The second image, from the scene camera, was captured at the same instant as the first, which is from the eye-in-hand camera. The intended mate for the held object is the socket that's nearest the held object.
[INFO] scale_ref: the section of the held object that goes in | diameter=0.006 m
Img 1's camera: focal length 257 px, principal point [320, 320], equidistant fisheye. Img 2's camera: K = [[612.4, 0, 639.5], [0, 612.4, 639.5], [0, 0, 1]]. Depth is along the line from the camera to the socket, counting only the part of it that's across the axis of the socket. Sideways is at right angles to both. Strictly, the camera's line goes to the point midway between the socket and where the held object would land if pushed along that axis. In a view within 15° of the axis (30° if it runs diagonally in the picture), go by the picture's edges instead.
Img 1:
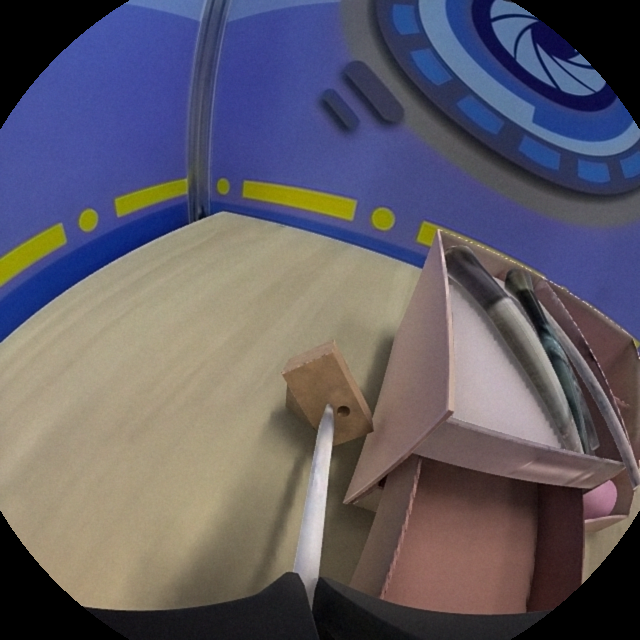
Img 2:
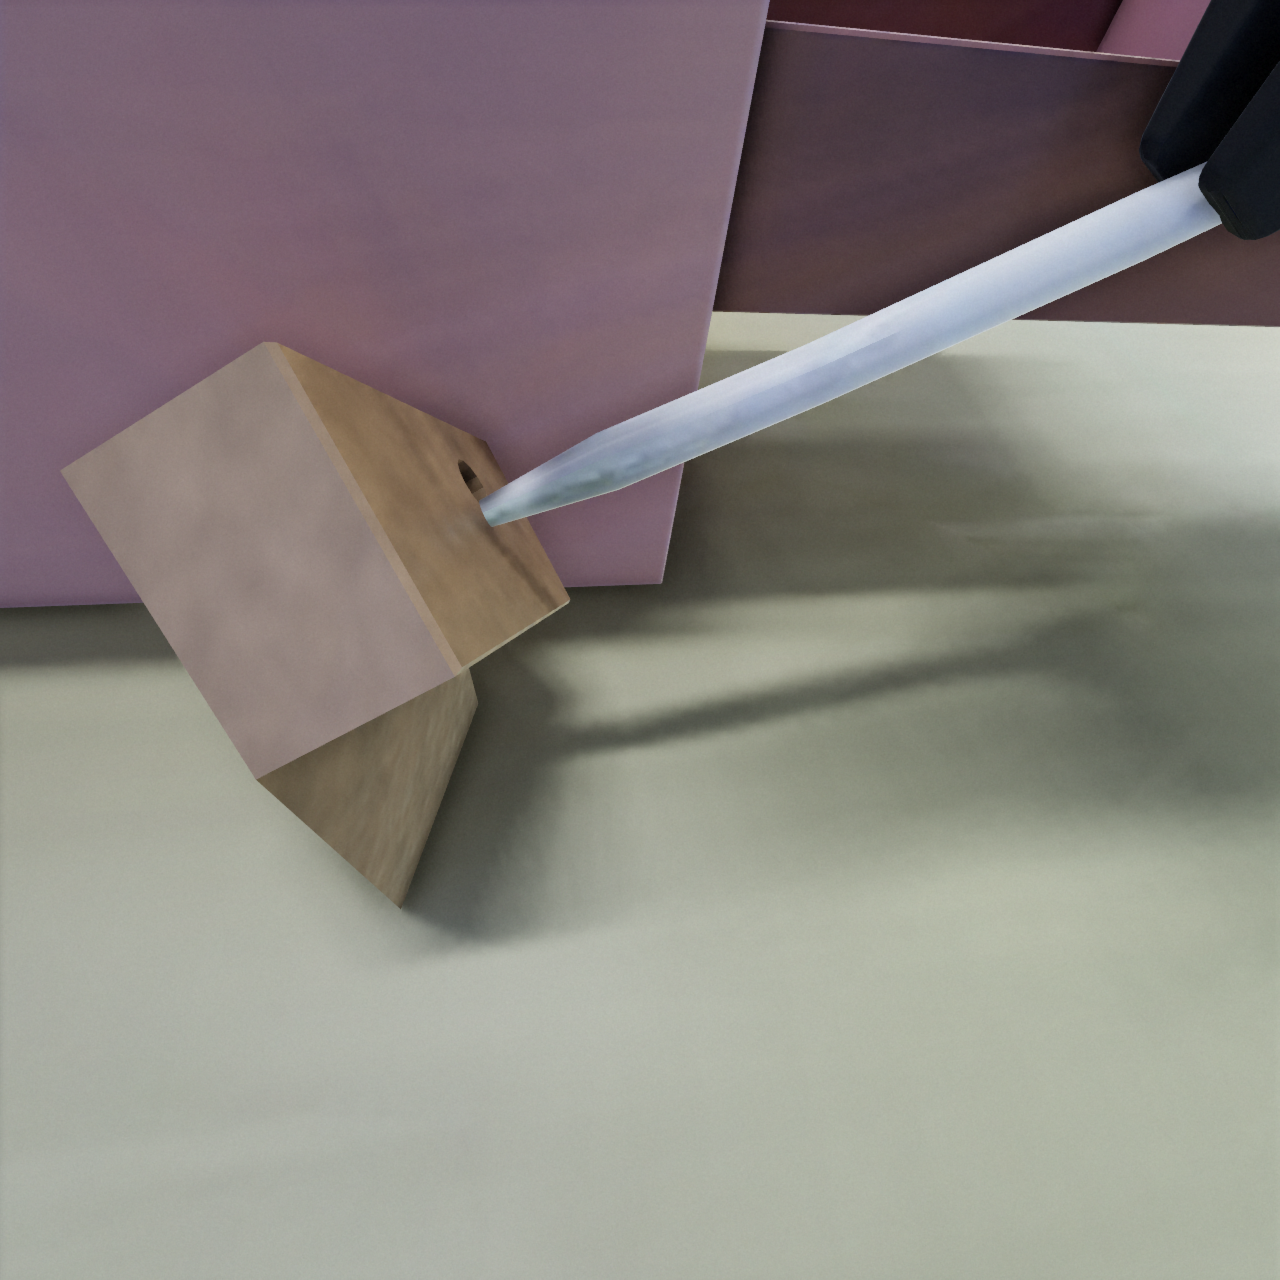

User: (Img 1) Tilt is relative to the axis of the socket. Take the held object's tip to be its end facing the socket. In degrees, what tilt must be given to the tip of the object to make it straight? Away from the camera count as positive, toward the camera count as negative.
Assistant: +7°
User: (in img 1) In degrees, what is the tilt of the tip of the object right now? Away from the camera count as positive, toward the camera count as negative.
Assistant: -7°
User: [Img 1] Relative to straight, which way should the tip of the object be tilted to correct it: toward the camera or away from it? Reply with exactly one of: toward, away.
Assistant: away
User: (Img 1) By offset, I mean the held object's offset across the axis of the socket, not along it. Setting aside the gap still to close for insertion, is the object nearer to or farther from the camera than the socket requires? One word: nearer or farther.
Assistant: nearer
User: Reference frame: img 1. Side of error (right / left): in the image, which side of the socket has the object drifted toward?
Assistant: Left
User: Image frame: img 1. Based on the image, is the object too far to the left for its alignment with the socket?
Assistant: Yes
